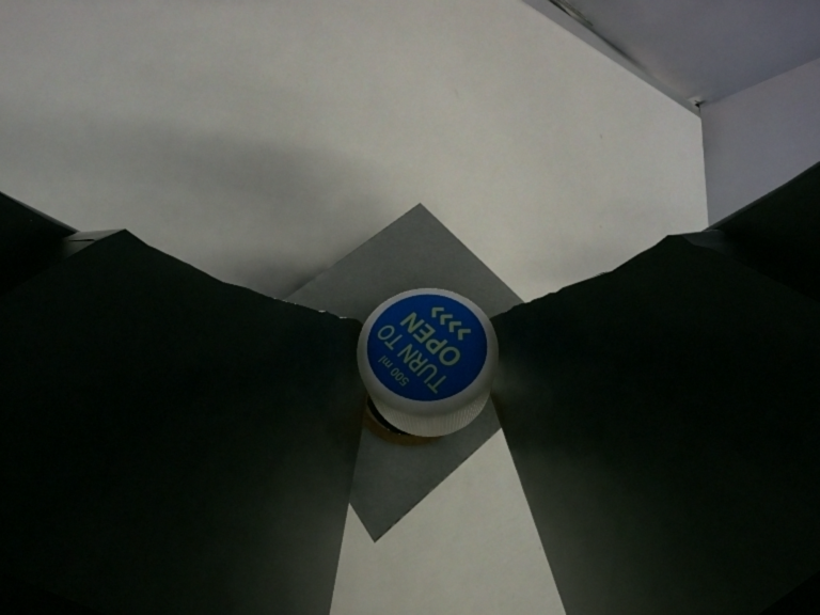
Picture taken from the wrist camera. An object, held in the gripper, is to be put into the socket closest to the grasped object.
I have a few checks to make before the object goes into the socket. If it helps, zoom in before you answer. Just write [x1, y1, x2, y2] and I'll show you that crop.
[320, 280, 580, 540]
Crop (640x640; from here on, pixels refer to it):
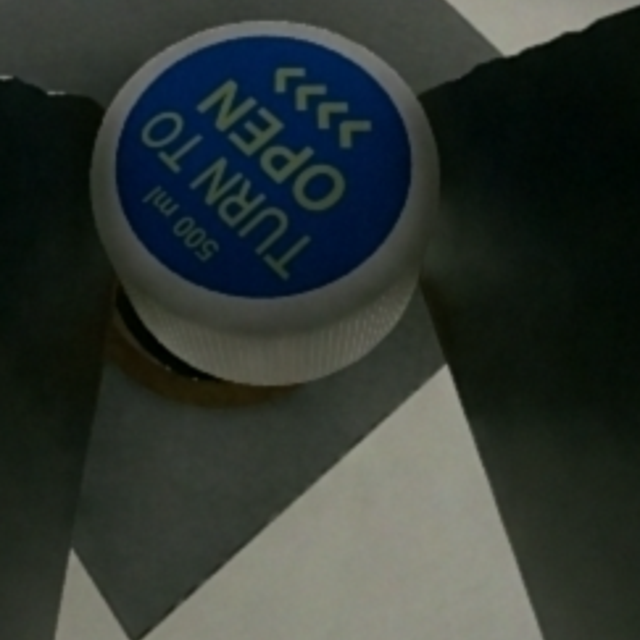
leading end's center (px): [267, 229]
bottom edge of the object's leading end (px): [270, 386]
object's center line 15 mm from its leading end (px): [261, 158]
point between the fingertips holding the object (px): [251, 84]
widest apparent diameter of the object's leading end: 305 px
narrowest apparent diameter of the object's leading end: 284 px
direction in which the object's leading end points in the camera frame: [0.08, 0.56, 0.82]

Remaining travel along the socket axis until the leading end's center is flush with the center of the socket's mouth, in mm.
Can't tell exactly when looking along the axis: roughly 21 to 33 mm. A look from the side would settle it.
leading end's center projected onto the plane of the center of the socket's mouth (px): [273, 263]

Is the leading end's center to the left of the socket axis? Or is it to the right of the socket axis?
right

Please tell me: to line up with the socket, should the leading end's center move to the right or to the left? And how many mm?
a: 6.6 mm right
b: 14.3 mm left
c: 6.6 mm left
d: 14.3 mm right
c

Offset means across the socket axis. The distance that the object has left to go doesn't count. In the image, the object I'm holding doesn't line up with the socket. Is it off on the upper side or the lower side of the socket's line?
lower

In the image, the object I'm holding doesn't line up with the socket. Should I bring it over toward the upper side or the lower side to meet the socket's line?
upper

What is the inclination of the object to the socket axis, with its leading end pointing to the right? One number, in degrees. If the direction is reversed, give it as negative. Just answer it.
0

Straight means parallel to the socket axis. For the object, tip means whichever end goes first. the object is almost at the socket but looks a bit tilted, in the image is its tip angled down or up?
its tip is angled down.

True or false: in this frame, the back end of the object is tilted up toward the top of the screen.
True
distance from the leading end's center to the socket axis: 7.1 mm
